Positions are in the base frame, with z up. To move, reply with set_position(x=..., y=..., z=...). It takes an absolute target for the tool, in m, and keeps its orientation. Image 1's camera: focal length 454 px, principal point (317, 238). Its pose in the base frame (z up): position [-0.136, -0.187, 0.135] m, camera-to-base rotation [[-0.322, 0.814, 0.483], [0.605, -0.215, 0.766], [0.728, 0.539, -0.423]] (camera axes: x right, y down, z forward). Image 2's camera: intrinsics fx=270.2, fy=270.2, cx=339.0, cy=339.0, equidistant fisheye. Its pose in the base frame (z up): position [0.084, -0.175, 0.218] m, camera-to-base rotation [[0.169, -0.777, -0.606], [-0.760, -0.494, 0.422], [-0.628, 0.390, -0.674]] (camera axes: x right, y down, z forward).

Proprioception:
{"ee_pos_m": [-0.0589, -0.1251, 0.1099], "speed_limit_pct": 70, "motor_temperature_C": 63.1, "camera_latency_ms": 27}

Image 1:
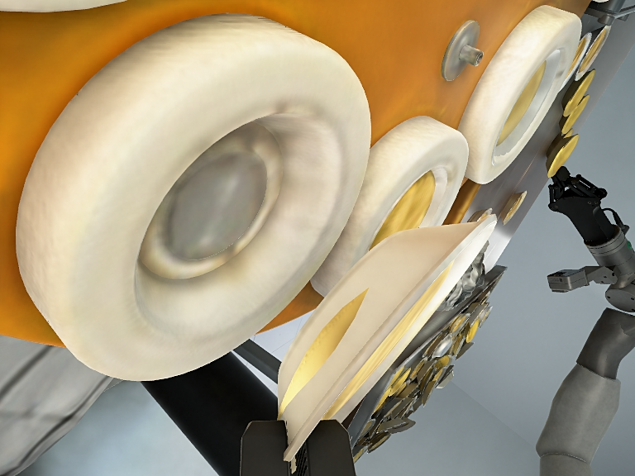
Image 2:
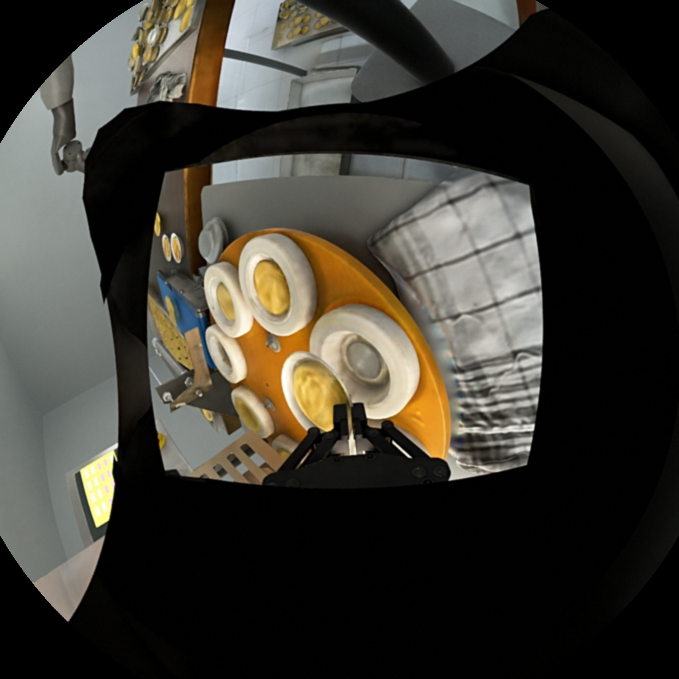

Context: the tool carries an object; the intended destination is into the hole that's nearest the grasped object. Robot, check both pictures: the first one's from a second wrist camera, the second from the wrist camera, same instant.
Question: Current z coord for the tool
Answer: 0.1099
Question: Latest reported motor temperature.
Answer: 63.1 C
